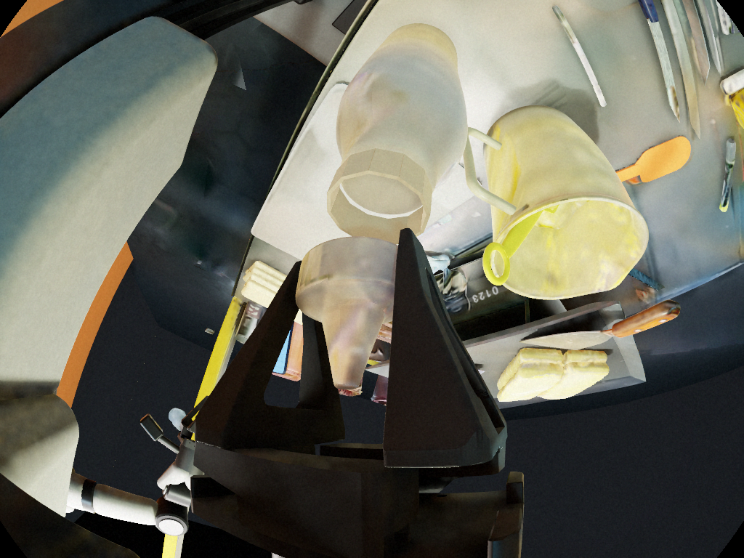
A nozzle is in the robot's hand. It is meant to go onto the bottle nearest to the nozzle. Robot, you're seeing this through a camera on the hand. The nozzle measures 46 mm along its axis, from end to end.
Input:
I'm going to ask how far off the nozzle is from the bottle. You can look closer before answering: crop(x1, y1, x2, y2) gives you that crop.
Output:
crop(200, 130, 530, 460)
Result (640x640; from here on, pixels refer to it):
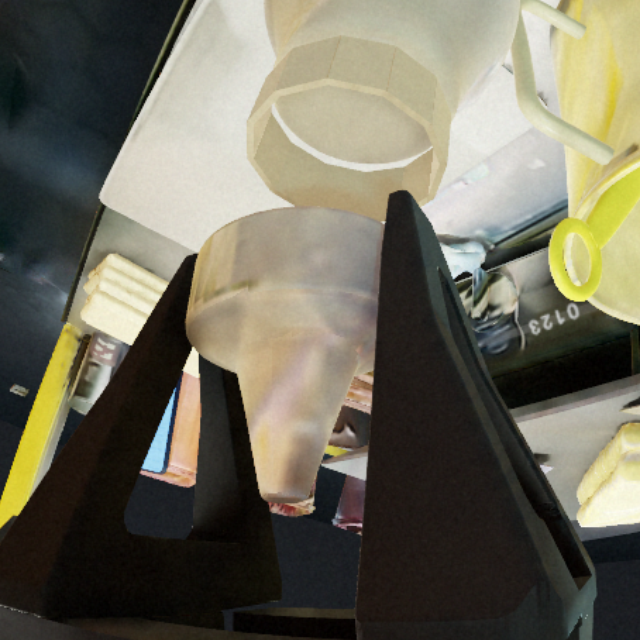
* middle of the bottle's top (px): (343, 159)
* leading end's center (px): (305, 268)
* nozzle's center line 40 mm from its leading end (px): (297, 466)
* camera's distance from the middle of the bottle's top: 11.3 cm
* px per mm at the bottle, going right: 5.3
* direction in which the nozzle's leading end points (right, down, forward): [0.01, -0.85, 0.52]
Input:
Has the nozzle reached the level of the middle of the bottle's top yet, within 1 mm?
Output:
no
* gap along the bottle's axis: 14.6 mm
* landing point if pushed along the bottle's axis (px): (320, 212)
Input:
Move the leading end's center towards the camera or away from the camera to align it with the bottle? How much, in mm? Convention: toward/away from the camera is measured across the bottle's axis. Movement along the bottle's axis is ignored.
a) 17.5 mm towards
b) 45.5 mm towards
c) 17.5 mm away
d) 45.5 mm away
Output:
a
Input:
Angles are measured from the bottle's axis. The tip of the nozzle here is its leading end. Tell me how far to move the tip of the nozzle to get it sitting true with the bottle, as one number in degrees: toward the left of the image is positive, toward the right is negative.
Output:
-10°
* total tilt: 10°
